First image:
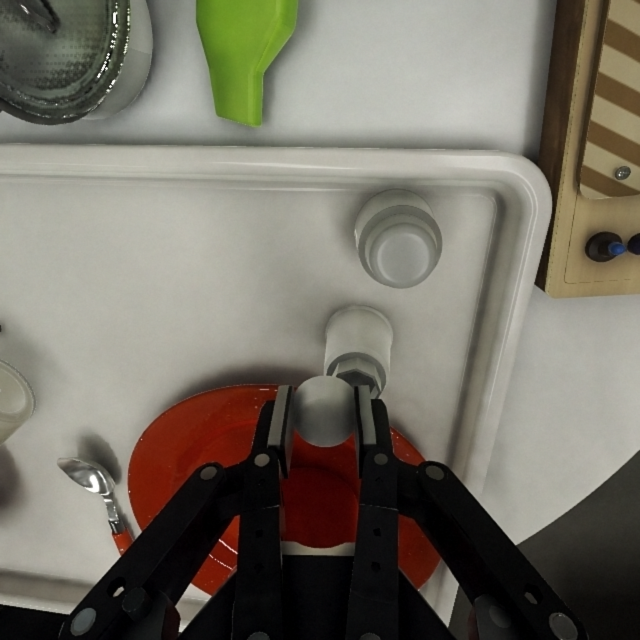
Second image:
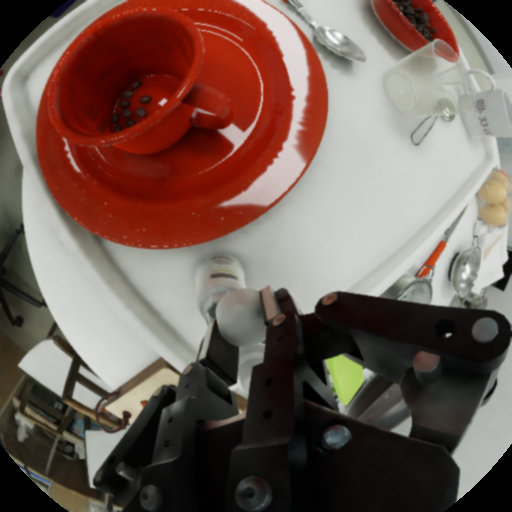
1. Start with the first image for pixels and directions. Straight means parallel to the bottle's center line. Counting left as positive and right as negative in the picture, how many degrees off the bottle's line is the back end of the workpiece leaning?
-5°

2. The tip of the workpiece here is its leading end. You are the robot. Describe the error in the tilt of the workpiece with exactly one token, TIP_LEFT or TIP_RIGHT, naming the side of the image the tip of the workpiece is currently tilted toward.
TIP_LEFT

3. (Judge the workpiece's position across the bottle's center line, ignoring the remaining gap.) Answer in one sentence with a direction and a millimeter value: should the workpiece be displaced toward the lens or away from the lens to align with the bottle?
It should be displaced 2.9 mm toward the lens.

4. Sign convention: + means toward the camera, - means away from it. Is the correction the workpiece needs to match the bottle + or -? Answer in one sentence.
The correction is +.

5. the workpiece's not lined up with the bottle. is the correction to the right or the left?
to the right

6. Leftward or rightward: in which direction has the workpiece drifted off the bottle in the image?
Leftward

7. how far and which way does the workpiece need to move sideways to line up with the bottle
13.8 mm right

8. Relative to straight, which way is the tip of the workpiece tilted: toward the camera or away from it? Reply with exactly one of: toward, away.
away

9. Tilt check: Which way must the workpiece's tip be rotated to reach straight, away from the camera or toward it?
The tip must be rotated 3° toward the camera.
